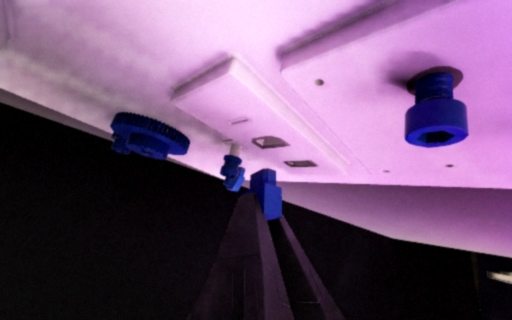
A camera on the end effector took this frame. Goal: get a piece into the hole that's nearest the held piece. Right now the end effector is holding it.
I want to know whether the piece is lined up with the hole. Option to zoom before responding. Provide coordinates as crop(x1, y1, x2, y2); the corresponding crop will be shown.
crop(200, 130, 300, 230)
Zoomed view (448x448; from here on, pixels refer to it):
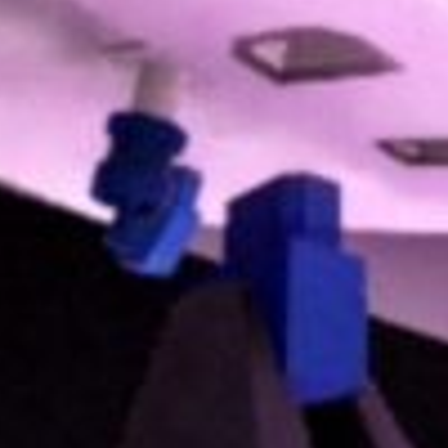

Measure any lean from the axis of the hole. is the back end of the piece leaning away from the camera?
no

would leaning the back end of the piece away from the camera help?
yes

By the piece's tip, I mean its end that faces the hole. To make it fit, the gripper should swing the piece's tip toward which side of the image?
Right

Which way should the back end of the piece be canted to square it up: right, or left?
It should be canted left.

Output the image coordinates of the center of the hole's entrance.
(306, 56)

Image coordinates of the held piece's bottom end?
(277, 194)

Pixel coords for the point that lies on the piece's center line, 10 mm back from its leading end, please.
(275, 266)

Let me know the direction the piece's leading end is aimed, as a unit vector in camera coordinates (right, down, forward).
[0.04, -0.89, 0.45]

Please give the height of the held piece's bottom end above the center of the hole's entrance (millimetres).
19.5

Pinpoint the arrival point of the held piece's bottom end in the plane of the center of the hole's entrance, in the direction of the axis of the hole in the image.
(308, 61)

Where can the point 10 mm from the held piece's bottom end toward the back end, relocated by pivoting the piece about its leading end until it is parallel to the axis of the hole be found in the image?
(261, 267)
